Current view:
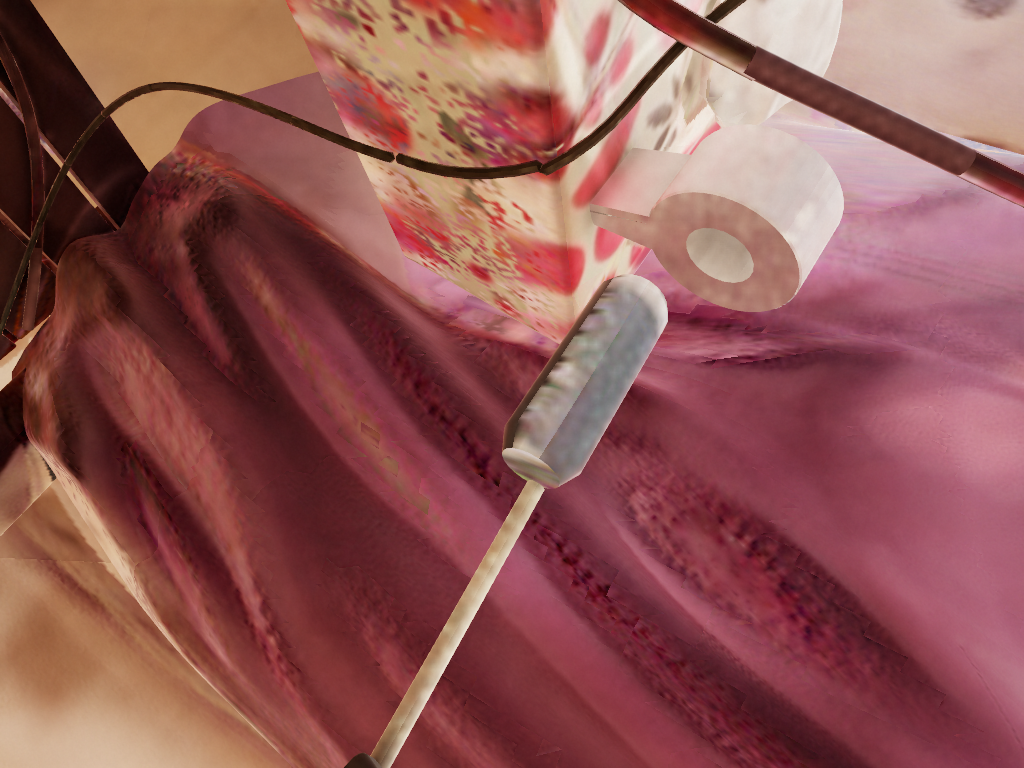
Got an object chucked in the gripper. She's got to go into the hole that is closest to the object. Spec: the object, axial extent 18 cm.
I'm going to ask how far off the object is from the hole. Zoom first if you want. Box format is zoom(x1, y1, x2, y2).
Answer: zoom(440, 140, 880, 580)
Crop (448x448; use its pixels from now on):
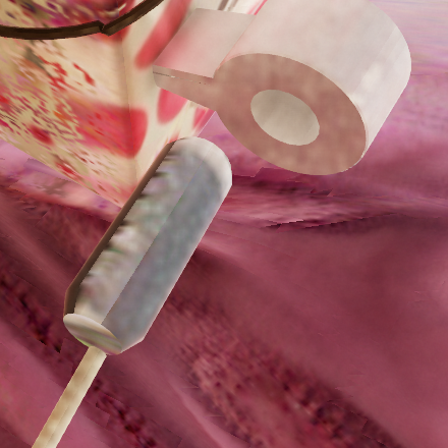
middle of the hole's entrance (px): (284, 118)
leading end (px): (202, 158)
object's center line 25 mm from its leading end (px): (163, 222)
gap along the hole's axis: 33.6 mm
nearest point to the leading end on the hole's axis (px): (230, 198)
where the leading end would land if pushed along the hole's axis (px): (260, 76)

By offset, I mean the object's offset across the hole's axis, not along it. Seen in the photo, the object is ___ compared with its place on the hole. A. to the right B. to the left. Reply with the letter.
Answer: B

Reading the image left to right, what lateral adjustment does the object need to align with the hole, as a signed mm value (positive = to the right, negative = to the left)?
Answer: +13.0 mm

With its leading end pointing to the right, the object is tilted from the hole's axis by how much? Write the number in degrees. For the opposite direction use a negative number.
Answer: -4

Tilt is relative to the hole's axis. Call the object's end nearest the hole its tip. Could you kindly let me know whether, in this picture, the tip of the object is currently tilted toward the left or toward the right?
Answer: The tip is tilted toward the left.

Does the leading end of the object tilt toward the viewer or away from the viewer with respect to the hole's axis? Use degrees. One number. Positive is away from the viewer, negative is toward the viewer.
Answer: 9

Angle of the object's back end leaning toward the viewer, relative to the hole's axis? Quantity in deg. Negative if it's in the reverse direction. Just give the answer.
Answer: 9

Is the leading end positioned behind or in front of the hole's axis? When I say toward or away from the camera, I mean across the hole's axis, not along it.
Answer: in front

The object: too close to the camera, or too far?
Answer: Too close
